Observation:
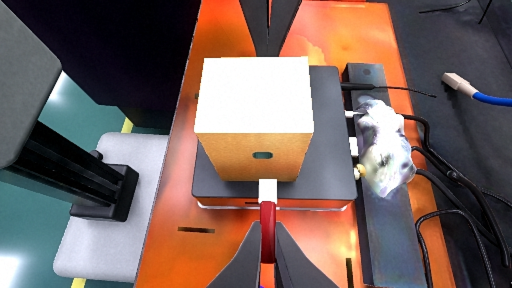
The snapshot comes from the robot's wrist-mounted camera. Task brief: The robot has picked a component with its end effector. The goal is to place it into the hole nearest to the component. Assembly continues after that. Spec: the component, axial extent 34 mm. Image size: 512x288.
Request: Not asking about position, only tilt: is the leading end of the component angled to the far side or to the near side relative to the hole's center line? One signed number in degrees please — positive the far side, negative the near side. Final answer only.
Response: -4
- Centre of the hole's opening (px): (262, 155)
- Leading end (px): (267, 180)
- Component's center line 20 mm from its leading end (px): (267, 226)
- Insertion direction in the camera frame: [0.02, -0.90, 0.43]
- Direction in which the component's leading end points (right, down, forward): [0.02, -0.93, 0.37]
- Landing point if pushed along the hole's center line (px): (267, 155)
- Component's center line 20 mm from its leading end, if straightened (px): (267, 226)
